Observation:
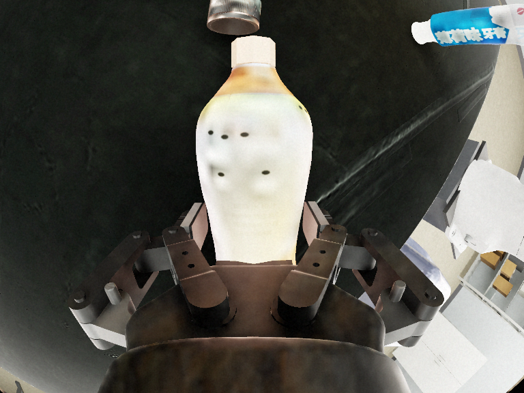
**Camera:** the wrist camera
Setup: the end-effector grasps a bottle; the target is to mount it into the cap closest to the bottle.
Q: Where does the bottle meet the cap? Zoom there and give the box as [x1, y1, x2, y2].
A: [120, 0, 340, 220]
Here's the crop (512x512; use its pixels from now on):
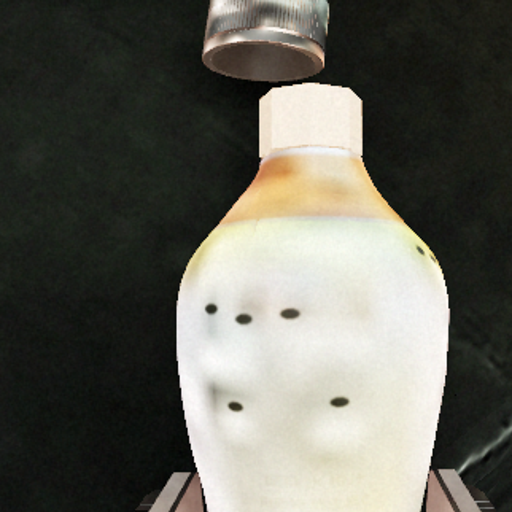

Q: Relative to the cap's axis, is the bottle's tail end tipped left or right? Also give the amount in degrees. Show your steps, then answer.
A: Leading end at [310, 98]
50 mm back along its center line: [311, 290]
If it were straight, that would be at [294, 290]
The difference has a component of 17.1 px right
At about 3.99 px/mm, that's 17.1 / 3.99 = 4.3 mm
Its tail end leans asin(4.3 / 50) = 5° that way, so its leading end points left
So: Right, 5 degrees

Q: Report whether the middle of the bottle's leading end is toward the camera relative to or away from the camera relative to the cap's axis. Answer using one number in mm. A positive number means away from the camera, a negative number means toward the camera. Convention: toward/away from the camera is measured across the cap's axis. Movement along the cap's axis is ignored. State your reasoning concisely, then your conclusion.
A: Leading end at [310, 98], cap at [262, 62]
Gap along the axis ≈ 10.4 mm
Pushed straight in, it lands at [313, 62]
Its miss has a component of 4.0 px toward the camera
Scale that way ≈ 1.29 px/mm
Offset = 4.0 / 1.29 = 3.1 mm
So: -3.1

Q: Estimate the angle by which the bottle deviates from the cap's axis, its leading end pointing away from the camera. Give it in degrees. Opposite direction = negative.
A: +1

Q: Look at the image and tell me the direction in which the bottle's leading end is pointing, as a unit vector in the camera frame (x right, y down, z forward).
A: [0.00, -0.94, -0.35]

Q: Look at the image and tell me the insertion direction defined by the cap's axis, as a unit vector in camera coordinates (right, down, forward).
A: [0.08, -0.93, -0.36]
